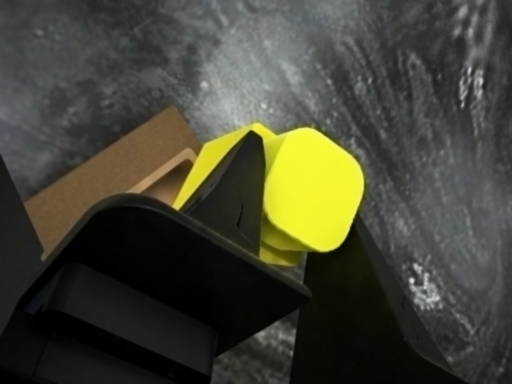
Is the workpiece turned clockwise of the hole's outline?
No.

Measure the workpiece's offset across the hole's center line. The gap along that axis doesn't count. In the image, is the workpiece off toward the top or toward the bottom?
Top

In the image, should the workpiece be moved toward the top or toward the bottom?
Bottom

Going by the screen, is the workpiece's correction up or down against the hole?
The correction is down on the screen.

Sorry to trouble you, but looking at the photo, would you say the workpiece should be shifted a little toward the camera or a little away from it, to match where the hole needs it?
toward

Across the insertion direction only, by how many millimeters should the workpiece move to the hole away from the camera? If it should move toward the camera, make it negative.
-3.8 mm

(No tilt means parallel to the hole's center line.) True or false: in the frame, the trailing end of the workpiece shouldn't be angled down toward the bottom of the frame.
True

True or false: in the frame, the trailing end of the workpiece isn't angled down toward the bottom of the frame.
False

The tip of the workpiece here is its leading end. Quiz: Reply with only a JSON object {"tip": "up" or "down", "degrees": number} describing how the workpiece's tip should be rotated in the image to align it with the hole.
{"tip": "down", "degrees": 3}
